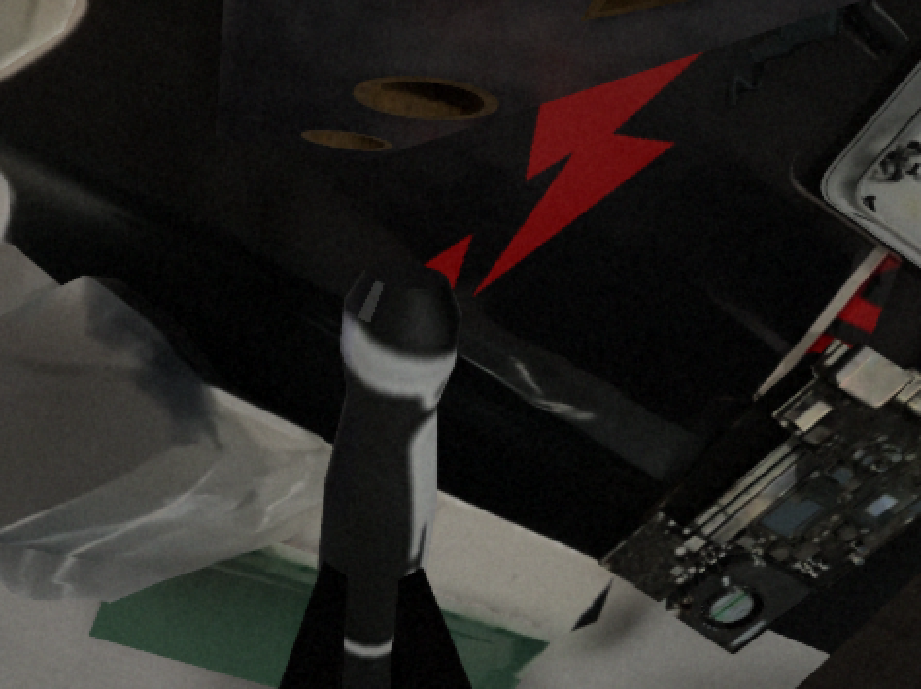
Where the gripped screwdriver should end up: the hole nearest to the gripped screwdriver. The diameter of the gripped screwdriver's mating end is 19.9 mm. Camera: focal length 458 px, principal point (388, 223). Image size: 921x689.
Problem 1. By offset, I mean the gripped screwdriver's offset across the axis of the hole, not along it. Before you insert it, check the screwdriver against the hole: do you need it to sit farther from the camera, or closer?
Farther
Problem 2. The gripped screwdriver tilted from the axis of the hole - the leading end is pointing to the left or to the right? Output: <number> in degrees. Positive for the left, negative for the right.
-1
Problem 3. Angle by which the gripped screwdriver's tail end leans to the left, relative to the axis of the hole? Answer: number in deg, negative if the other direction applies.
1
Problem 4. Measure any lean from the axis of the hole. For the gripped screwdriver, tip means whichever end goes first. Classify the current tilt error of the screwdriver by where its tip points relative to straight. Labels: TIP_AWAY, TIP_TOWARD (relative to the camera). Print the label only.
TIP_TOWARD
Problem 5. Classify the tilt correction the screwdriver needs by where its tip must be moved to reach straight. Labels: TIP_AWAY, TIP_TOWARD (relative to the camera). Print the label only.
TIP_AWAY
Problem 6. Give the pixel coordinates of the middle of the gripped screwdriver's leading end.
(406, 274)
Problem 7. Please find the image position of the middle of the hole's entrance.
(424, 101)
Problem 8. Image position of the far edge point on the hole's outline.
(423, 116)
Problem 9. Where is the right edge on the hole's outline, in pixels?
(484, 106)
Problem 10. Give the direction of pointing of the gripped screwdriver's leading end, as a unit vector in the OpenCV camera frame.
[0.11, -0.97, -0.20]
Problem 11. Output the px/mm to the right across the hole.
5.3
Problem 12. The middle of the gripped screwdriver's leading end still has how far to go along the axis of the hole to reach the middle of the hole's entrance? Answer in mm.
31.8 mm
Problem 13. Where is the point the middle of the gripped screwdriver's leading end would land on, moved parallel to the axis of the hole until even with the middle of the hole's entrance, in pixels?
(426, 85)
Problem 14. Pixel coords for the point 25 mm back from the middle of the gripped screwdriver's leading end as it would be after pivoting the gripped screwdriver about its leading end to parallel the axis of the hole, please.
(390, 423)
